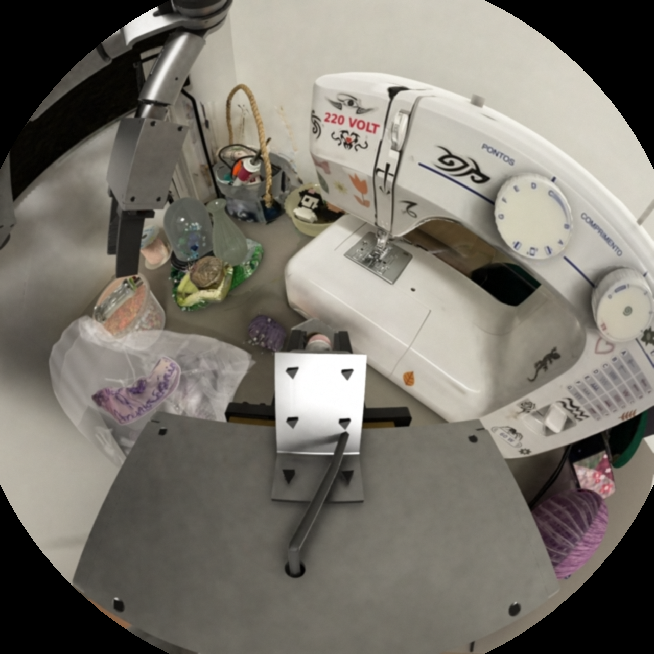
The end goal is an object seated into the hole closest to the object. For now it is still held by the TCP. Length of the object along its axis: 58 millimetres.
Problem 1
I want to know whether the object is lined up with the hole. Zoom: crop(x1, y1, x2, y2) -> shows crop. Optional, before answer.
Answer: crop(260, 310, 360, 410)
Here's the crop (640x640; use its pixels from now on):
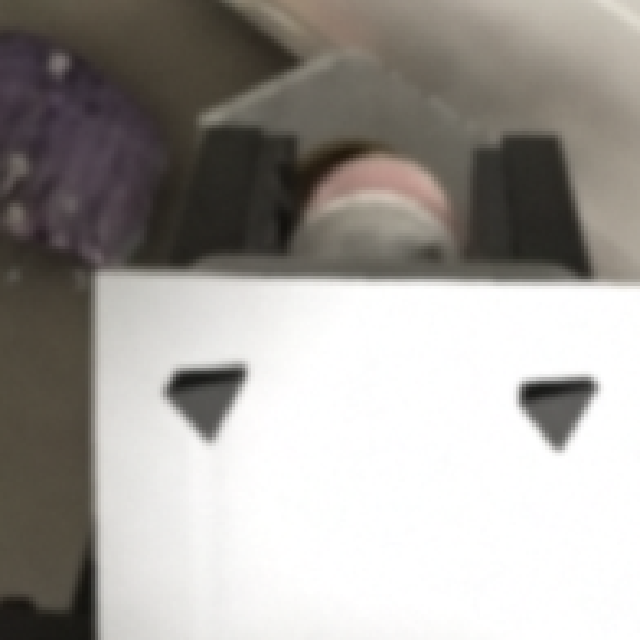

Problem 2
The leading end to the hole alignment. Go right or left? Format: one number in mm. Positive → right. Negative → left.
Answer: -0.1

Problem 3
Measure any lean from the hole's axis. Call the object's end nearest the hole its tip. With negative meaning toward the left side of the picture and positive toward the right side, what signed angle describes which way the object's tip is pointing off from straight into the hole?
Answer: +8°

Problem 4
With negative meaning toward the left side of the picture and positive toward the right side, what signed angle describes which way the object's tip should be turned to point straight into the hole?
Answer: -8°

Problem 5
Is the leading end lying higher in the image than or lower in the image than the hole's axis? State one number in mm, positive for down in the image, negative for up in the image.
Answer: -1.5

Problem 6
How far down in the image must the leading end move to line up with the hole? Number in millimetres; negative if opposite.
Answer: 1.5

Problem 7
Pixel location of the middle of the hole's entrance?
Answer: (349, 221)

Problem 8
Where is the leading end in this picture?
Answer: (376, 230)

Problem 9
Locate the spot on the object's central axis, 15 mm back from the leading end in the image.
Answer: (376, 243)

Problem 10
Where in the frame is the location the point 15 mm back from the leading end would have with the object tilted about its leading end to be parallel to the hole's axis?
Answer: (393, 242)

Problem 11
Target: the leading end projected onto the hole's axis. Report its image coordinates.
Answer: (376, 241)

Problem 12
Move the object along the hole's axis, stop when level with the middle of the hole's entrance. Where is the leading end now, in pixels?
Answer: (350, 211)
